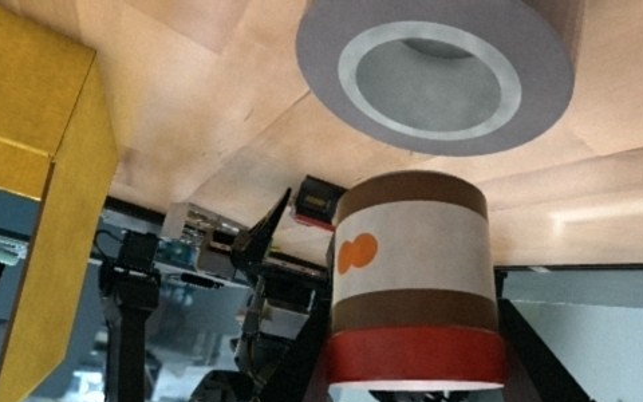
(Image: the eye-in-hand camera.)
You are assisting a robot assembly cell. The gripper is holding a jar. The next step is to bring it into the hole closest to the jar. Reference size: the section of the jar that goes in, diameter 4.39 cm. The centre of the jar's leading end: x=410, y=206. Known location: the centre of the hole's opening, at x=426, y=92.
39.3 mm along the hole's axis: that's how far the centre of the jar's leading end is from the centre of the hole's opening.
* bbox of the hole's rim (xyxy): [355, 38, 501, 132]
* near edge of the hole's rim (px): x=437, y=40
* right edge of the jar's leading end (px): x=481, y=208
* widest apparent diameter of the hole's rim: 148 px
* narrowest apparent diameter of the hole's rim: 91 px
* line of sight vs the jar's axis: 62 deg
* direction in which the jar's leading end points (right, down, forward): [0.01, -0.94, 0.33]
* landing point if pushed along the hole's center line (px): x=437, y=90
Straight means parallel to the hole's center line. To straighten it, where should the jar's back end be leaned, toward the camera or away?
It should be leaned away from the camera.
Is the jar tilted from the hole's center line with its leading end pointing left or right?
left
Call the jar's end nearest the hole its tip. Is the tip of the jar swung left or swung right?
It's swung left.
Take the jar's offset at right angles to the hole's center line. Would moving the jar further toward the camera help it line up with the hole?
No
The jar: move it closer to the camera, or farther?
Farther
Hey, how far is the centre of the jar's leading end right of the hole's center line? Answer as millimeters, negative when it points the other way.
3
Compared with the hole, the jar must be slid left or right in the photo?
Left
